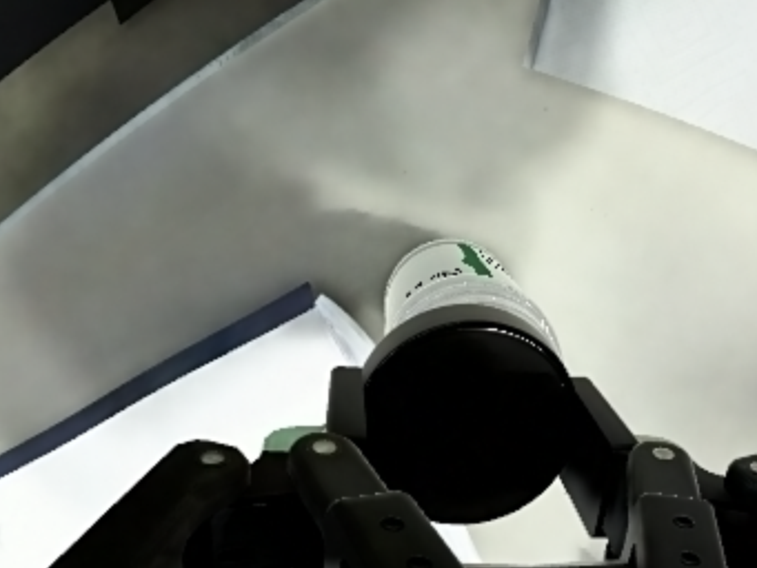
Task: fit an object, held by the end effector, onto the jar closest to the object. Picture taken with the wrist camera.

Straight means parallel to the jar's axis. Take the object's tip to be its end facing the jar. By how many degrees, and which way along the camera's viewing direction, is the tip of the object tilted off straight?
5° toward the camera

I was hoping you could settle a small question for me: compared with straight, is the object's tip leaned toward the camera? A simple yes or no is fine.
Yes
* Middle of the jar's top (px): [479, 389]
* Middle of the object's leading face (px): [461, 406]
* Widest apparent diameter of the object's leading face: 214 px
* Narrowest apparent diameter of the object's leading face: 192 px
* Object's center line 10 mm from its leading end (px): [467, 425]
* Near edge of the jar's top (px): [454, 306]
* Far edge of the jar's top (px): [500, 465]
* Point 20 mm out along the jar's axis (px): [489, 419]
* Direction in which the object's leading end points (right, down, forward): [0.02, -0.29, 0.96]
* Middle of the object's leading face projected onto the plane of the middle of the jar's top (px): [458, 393]
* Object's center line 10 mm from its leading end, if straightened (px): [465, 422]
